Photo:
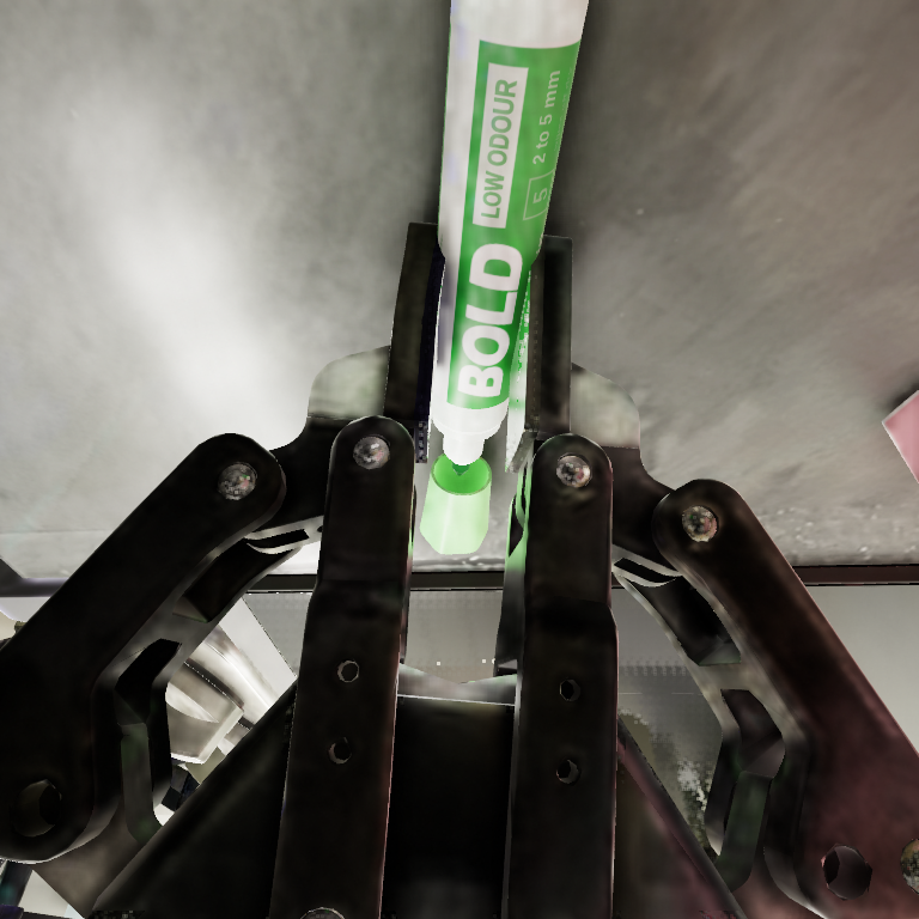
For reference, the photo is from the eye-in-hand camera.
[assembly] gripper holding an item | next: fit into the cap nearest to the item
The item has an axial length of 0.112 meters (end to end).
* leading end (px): (459, 473)
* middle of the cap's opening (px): (461, 472)
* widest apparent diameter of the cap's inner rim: 55 px
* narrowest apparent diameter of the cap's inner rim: 41 px
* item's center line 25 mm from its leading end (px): (469, 397)
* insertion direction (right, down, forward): [-0.08, 0.67, 0.73]
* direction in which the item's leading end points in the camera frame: [-0.08, 0.67, 0.74]
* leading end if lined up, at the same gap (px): (462, 468)
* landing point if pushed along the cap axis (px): (459, 477)

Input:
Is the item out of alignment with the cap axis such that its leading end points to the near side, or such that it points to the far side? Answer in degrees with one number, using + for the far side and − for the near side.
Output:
0.4

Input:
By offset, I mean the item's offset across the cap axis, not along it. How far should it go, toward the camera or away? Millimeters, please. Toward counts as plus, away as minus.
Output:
-2 mm

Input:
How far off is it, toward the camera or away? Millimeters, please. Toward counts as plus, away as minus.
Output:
+2 mm
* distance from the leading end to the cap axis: 0.2 cm
